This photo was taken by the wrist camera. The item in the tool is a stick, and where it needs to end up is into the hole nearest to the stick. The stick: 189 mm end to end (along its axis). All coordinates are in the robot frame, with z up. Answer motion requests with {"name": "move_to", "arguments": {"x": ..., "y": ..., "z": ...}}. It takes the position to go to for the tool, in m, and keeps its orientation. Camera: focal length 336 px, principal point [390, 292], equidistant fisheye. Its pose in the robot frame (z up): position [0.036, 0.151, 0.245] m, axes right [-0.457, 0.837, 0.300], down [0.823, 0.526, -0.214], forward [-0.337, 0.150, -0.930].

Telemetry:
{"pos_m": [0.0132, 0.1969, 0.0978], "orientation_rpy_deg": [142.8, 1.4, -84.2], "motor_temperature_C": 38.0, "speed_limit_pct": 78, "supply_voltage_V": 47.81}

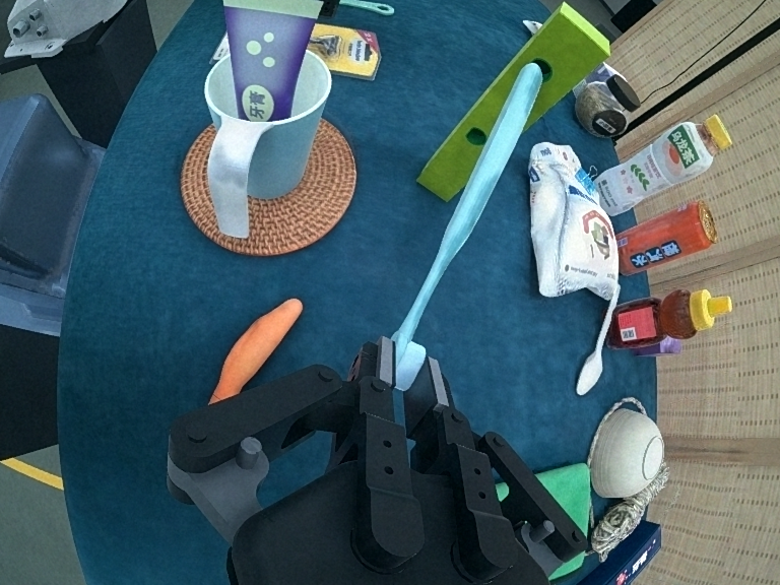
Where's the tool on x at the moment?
0.0132 m
